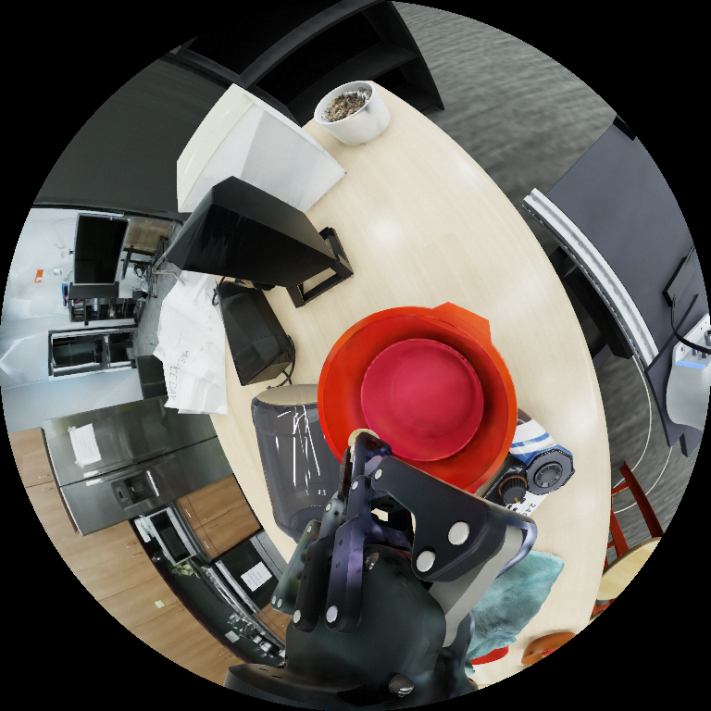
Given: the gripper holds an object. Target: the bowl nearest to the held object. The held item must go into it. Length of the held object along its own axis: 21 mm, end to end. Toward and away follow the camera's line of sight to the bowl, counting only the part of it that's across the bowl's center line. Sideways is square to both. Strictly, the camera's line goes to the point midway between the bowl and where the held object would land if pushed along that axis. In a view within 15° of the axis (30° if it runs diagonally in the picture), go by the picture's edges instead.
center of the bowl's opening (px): (405, 418)
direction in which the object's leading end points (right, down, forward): [0.24, -0.20, 0.95]
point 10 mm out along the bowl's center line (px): (400, 423)
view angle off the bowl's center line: 27°
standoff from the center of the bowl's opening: 20 mm

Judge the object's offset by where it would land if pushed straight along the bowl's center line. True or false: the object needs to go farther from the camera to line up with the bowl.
False

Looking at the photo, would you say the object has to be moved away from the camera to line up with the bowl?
No

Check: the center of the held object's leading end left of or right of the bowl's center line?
left

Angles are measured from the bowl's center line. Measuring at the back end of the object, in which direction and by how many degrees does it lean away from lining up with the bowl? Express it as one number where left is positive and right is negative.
-15°
